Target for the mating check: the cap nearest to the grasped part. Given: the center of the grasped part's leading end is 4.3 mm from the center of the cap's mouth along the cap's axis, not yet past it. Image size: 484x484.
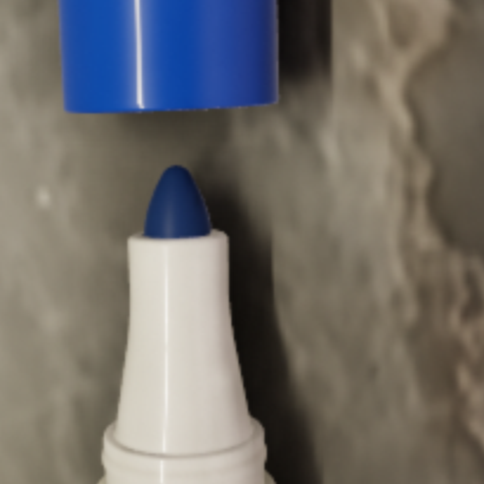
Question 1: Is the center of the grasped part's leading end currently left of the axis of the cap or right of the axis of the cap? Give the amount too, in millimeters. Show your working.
Leading end at [175, 165], cap at [171, 105]
Gap along the axis ≈ 4.3 mm
Pushed straight in, it lands at [173, 104]
Its miss has a component of 2.4 px right
Scale that way ≈ 15.08 px/mm
Offset = 2.4 / 15.08 = 0.2 mm
Final answer: Right, 0.2 mm
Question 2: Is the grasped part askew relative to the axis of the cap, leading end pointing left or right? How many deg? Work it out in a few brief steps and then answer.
Leading end at [175, 165]
20 mm back along its center line: [183, 438]
If it were straight, that would be at [187, 431]
The difference has a component of 3.9 px left
At about 13.36 px/mm, that's 3.9 / 13.36 = 0.3 mm
Its rear end leans asin(0.3 / 20) = 1° that way, so its leading end points right
Final answer: Right, 1 degree
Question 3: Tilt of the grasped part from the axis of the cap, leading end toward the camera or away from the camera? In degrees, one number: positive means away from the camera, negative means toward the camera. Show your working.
Leading end at [175, 165]
20 mm back along its center line: [183, 438]
If it were straight, that would be at [187, 431]
The difference has a component of 6.8 px toward the camera
At about 5.38 px/mm, that's 6.8 / 5.38 = 1.3 mm
Its rear end leans asin(1.3 / 20) = 4° that way, so its leading end points away from the camera
Final answer: 4
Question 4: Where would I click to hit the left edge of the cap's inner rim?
[77, 110]
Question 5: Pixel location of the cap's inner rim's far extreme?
[171, 101]
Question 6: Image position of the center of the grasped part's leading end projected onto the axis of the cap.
[173, 167]
